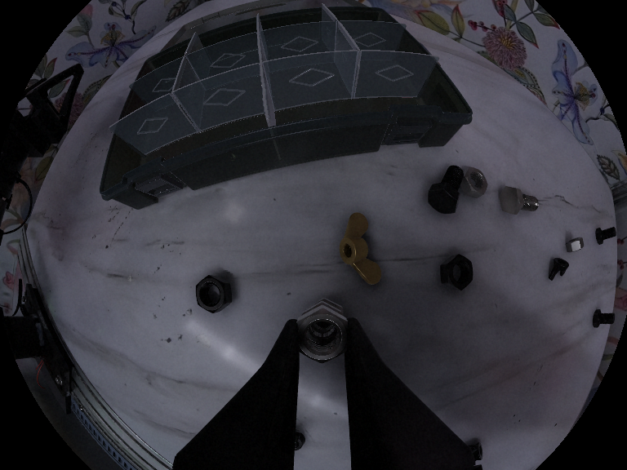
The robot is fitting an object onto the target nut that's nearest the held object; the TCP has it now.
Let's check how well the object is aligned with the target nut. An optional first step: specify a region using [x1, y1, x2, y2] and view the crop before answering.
[270, 270, 370, 370]
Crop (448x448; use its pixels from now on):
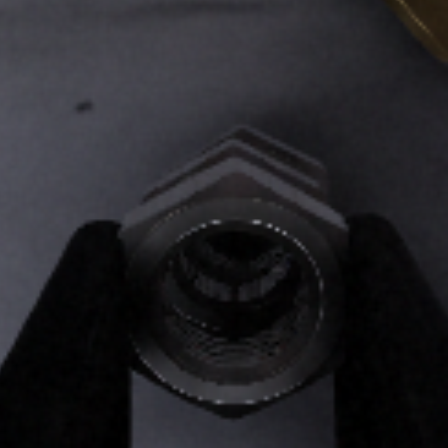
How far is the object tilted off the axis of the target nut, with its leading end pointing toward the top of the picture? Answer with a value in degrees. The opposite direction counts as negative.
3
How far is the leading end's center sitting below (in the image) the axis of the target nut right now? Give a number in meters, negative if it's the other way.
-0.0004
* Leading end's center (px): x=232, y=272
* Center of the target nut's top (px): x=233, y=248
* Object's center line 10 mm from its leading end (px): x=234, y=298
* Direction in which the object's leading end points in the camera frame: [0.02, 0.16, 0.99]
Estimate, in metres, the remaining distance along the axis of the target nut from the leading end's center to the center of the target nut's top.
Can't tell exactly from nearly end-on: about 0.0110 to 0.0250 m. A side view would help.
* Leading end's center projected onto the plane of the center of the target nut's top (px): x=232, y=245
